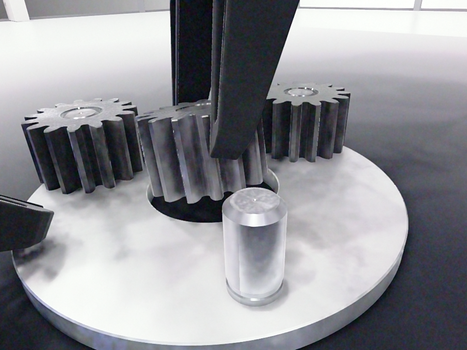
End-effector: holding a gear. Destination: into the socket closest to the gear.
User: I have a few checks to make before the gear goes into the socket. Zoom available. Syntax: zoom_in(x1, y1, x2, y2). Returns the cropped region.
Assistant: zoom_in(70, 50, 320, 300)
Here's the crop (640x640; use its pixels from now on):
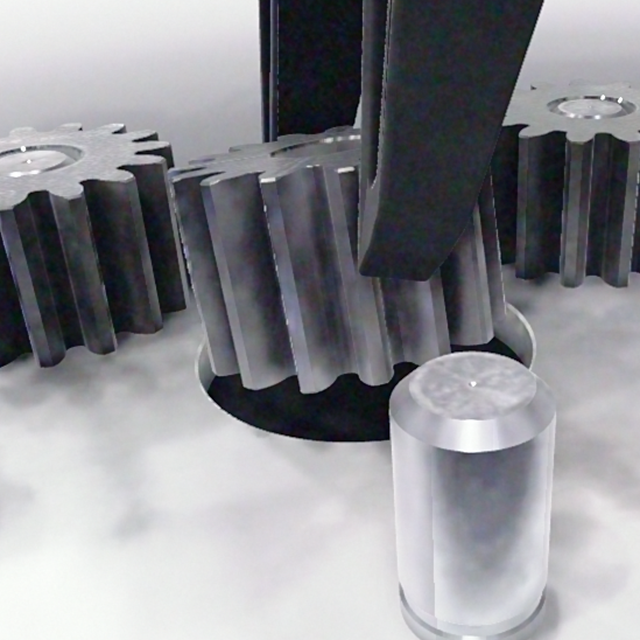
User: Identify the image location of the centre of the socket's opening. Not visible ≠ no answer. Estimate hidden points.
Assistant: (366, 342)
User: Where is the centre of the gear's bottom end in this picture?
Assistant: (357, 330)
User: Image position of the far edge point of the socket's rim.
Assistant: (361, 272)
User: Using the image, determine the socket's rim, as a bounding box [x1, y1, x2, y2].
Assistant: [197, 272, 533, 440]
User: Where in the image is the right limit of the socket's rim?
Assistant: (531, 331)
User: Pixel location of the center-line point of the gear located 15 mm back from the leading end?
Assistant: (340, 228)
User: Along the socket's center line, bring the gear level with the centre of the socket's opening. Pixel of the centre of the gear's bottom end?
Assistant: (359, 362)
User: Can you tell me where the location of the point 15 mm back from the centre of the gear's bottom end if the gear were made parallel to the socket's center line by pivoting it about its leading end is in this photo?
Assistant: (350, 232)
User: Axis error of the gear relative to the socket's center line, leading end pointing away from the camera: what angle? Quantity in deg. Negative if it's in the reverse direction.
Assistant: -9
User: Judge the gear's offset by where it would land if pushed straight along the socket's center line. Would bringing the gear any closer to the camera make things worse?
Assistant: Yes
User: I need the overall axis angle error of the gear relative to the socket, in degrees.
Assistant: 11
